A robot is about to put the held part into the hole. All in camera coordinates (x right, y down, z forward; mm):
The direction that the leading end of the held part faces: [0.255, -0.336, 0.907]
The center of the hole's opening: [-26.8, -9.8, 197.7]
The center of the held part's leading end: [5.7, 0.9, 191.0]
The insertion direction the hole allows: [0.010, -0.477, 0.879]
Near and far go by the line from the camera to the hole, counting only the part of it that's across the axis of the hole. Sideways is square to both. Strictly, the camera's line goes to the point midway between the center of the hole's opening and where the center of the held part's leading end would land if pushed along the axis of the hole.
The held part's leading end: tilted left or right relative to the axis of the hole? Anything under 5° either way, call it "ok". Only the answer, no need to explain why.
Right

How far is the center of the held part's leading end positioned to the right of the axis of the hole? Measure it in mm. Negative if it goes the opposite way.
33.1

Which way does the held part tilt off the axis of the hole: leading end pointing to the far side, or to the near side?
Far side

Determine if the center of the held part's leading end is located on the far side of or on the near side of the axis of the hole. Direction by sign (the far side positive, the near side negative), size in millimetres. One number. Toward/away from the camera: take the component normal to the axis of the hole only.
1.7
